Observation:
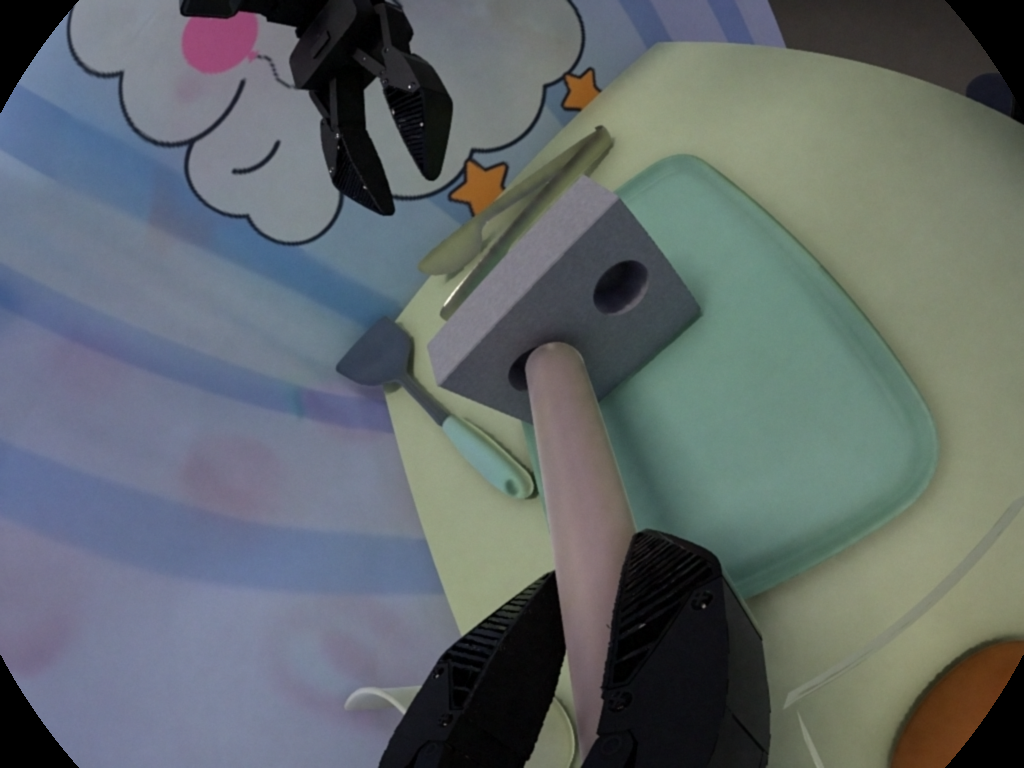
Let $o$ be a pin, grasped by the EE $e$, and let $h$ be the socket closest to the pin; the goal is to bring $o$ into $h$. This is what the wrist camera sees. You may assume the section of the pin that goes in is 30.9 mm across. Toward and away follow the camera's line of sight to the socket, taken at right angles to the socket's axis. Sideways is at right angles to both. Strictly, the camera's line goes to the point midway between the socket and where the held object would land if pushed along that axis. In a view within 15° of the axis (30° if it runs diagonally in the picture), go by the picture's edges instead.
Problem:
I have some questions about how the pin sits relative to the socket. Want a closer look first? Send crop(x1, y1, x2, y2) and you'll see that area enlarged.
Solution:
crop(440, 230, 750, 540)
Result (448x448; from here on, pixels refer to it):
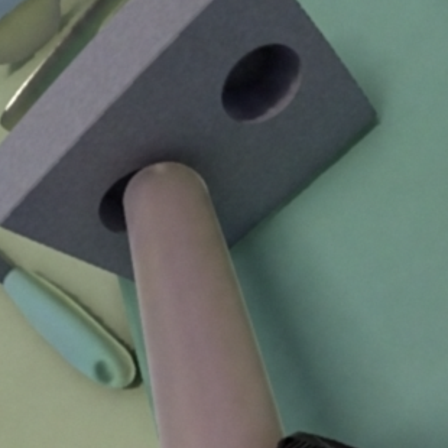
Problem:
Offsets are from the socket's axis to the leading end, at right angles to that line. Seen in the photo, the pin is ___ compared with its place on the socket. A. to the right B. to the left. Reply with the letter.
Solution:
A
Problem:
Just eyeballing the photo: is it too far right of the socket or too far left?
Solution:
It's too far right.
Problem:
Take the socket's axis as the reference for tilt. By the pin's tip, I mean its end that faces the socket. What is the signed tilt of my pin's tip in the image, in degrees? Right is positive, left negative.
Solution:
10.4°
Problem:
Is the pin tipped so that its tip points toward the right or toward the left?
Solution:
Its tip points toward the right.
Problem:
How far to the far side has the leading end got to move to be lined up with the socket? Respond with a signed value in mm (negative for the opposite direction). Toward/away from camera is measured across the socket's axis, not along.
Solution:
2.5
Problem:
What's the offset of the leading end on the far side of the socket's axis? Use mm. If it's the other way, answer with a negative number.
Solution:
-2.5
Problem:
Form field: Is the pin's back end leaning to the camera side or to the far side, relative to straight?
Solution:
The back end leans 11.7° to the camera side.
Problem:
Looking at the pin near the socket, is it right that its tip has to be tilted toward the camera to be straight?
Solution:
Yes
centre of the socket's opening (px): (142, 202)
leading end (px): (164, 194)
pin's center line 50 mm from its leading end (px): (189, 294)
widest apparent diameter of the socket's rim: 90 px
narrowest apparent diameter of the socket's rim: 61 px
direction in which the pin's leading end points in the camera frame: [-0.07, -0.64, 0.77]
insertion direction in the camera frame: [-0.31, -0.68, 0.66]
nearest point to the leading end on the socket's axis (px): (145, 209)
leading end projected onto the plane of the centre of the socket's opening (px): (160, 186)
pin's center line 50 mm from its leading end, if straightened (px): (225, 299)
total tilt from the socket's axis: 15.6°
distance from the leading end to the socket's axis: 9.1 mm
